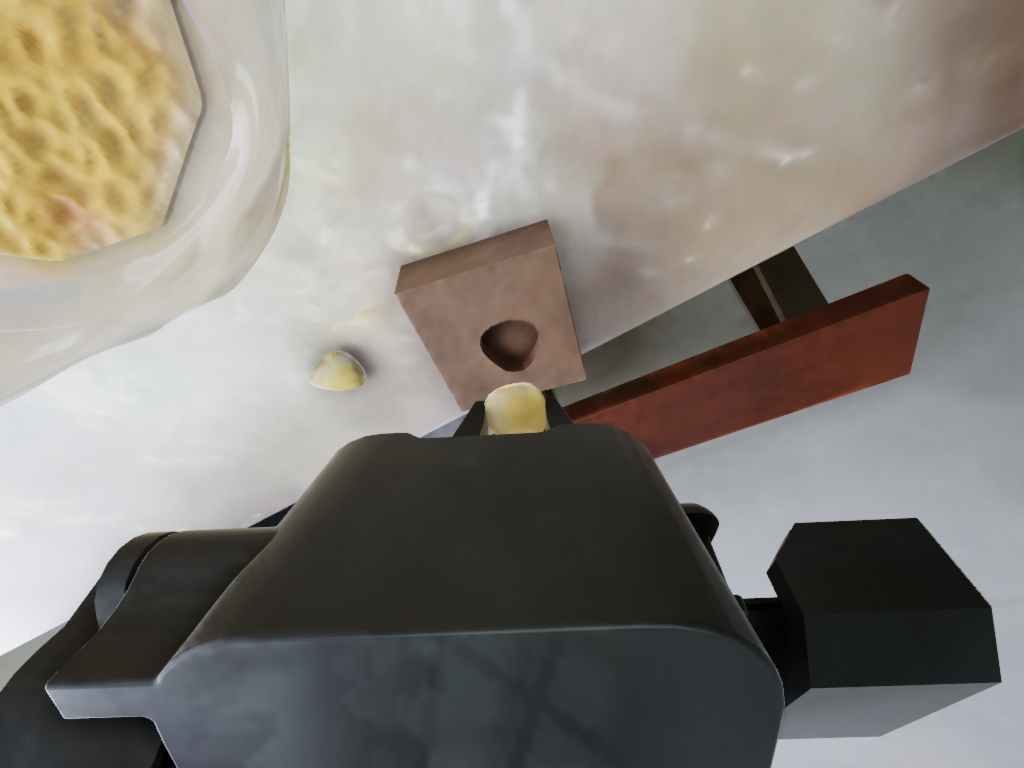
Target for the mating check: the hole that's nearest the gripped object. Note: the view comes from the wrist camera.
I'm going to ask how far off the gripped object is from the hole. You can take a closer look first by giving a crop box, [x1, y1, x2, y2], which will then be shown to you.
[440, 280, 620, 460]
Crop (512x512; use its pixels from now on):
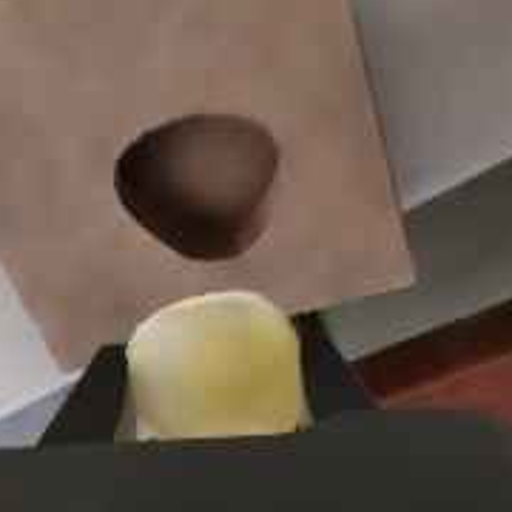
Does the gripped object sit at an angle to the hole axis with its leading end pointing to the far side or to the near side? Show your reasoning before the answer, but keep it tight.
Leading end at [222, 364]
10 mm back along its center line: [224, 406]
If it were straight, that would be at [229, 418]
The difference has a component of 10.3 px to the near side
At about 4.85 px/mm, that's 10.3 / 4.85 = 2.1 mm
Its tail end leans asin(2.1 / 10) = 12° that way, so its leading end points to the far side
=> far side
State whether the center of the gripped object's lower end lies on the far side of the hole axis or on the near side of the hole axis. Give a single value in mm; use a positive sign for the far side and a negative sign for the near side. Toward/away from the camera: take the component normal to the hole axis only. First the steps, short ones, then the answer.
Leading end at [222, 364], hole at [205, 191]
Gap along the axis ≈ 32.7 mm
Pushed straight in, it lands at [205, 216]
Its miss has a component of 25.1 px to the far side
Scale that way ≈ 4.86 px/mm
Offset = 25.1 / 4.86 = 5.2 mm
=> 5.2
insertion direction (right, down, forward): [-0.07, -0.69, 0.72]
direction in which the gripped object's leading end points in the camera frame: [-0.01, -0.52, 0.85]
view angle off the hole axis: 39°
